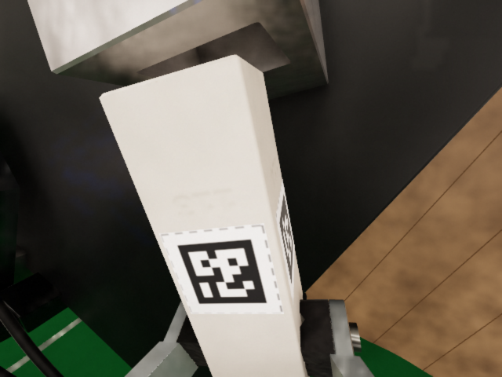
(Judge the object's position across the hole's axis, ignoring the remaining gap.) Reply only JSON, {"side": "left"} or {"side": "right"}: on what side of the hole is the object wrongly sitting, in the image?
{"side": "left"}
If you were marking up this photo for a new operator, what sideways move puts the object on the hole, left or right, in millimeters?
Right, 8.3 mm
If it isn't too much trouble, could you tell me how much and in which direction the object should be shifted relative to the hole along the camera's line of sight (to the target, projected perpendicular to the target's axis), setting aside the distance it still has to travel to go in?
6.4 mm away from the camera
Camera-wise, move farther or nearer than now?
Farther
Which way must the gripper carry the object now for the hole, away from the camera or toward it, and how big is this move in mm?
Away from the camera, 6.4 mm.
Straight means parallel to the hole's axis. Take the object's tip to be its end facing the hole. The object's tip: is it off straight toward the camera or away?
Toward, by 8°.
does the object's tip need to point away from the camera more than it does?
yes
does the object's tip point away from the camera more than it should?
no
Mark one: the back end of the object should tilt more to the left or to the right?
left
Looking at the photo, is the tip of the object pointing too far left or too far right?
It's pointing too far left.
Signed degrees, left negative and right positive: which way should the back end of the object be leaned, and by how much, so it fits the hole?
-2°
